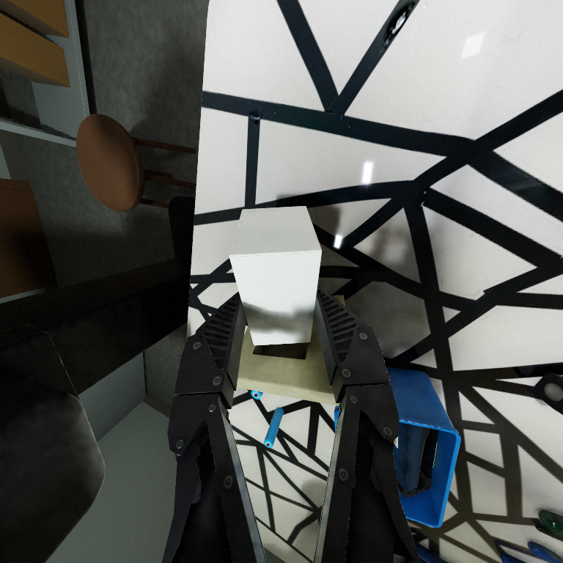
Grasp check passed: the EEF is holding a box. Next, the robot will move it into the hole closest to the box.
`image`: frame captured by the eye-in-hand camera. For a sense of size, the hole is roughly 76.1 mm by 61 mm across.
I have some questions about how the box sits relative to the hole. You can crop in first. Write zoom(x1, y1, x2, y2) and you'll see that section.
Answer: zoom(160, 150, 390, 380)
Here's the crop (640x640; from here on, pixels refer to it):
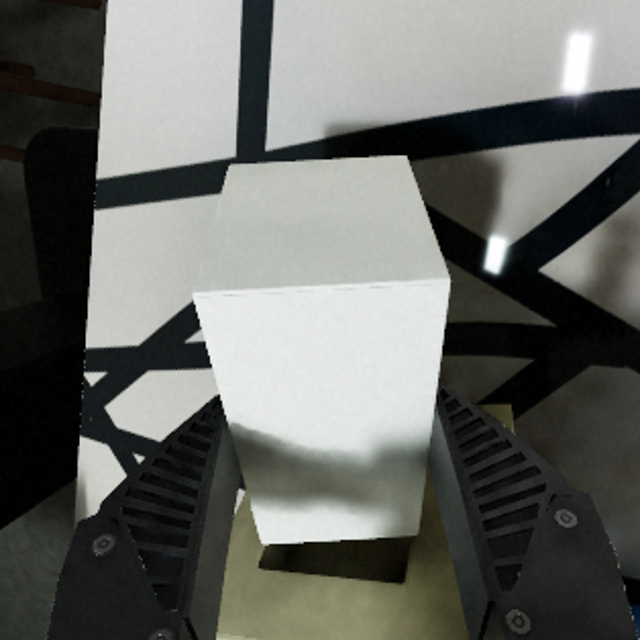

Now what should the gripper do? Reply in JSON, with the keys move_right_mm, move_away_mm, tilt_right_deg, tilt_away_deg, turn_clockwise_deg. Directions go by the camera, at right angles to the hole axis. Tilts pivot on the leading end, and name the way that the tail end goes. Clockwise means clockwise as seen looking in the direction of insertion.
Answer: {"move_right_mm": -0.2, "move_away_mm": -2.5, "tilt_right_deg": -10, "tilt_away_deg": 9, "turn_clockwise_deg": 16}

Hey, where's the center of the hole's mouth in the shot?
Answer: (349, 494)

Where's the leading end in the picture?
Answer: (336, 460)

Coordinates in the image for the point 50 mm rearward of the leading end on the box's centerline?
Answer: (330, 373)

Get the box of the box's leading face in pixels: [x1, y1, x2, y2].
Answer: [261, 393, 419, 546]

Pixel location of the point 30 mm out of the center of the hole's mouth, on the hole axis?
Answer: (331, 448)

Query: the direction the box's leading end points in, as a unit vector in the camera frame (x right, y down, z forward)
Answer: [0.04, 0.73, 0.68]

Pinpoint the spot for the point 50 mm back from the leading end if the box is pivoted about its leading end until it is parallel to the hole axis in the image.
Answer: (300, 369)

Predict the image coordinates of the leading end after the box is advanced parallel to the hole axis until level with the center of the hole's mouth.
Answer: (347, 490)

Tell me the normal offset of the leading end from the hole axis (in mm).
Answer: 3 mm
